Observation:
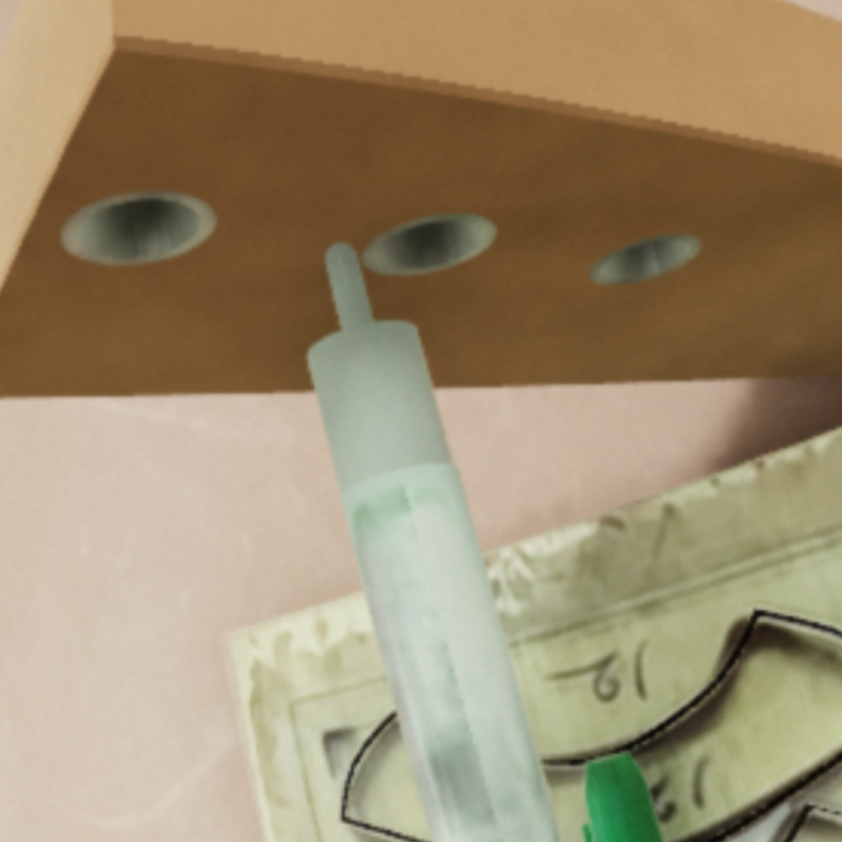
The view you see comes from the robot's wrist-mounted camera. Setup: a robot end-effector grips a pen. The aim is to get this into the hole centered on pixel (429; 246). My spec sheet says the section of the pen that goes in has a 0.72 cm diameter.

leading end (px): [337, 244]
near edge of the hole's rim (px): [426, 222]
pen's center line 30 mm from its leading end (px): [455, 696]
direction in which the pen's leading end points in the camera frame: [-0.26, -0.91, 0.31]
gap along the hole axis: 1.9 mm
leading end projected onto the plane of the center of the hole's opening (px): [332, 218]

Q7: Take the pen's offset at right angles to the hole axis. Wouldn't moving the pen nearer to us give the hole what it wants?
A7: No
